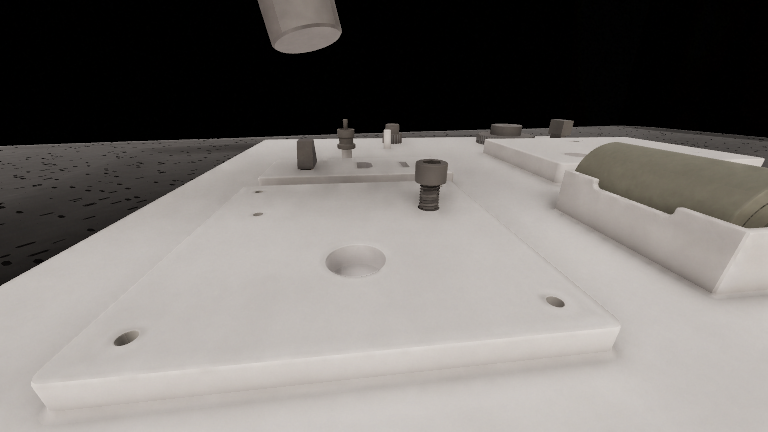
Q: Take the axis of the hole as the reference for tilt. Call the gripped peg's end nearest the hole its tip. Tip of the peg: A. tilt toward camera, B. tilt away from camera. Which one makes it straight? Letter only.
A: B
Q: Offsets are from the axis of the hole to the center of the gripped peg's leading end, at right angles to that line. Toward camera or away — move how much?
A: 7 mm toward the camera.
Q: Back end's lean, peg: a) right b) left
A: b
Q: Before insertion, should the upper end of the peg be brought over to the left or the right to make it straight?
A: right
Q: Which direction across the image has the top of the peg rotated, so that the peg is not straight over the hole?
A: Left
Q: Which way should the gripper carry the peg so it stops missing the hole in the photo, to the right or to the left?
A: It should carry it to the right.
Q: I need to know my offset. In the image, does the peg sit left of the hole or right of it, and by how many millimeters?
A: Left of it, 8 mm
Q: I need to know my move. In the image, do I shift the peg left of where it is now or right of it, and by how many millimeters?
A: Right of it, 8 mm
